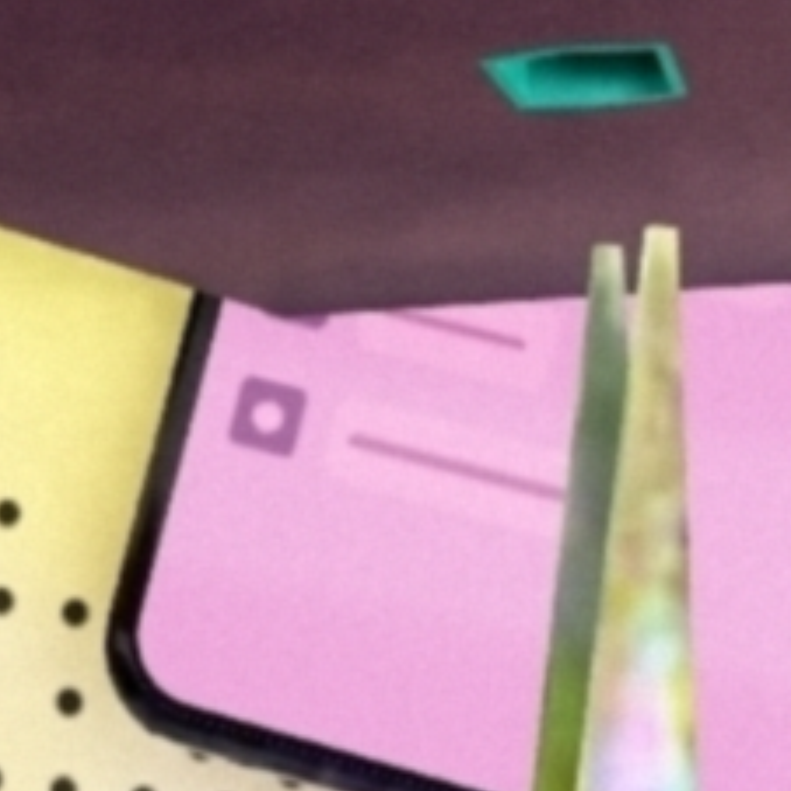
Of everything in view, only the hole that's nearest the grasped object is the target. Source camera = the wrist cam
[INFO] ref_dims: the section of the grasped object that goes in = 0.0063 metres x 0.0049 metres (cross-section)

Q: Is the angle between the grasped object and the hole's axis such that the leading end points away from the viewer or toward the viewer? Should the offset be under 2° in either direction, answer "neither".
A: neither
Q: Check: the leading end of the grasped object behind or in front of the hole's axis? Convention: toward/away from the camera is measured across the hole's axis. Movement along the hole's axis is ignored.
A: Behind
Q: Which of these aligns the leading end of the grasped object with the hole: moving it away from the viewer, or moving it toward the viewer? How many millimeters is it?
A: Toward, 6.6 mm
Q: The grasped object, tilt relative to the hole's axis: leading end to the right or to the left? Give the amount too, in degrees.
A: Right, 5°
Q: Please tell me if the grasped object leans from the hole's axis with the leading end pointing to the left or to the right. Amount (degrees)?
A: Right, 5°
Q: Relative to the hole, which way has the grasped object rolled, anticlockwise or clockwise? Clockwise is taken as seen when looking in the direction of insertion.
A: Clockwise
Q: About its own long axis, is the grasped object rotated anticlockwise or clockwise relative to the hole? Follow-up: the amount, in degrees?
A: Clockwise, 35°
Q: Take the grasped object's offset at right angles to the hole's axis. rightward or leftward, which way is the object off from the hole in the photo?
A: rightward
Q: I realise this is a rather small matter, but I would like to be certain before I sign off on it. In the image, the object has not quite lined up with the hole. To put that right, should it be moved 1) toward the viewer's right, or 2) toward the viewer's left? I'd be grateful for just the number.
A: 2
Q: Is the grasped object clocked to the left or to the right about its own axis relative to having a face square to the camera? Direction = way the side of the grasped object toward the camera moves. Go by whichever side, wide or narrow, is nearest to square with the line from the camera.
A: Right
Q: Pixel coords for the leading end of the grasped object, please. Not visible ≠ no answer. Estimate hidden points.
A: [634, 234]
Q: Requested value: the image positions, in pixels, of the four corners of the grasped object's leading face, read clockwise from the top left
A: [590, 242], [651, 222], [681, 226], [618, 245]
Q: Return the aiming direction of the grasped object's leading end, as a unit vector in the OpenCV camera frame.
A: [0.04, -1.00, 0.07]
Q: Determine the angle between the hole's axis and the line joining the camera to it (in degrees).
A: 75°
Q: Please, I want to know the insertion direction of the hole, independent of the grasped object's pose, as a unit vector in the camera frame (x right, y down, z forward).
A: [-0.05, -1.00, 0.06]
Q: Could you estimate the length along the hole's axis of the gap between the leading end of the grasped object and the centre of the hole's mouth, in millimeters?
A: 5.6 mm
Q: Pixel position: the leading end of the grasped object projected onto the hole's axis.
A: [595, 209]
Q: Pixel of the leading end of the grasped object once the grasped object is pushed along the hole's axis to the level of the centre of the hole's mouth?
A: [628, 115]
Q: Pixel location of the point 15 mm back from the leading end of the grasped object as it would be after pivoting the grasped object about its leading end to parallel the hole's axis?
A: [651, 561]
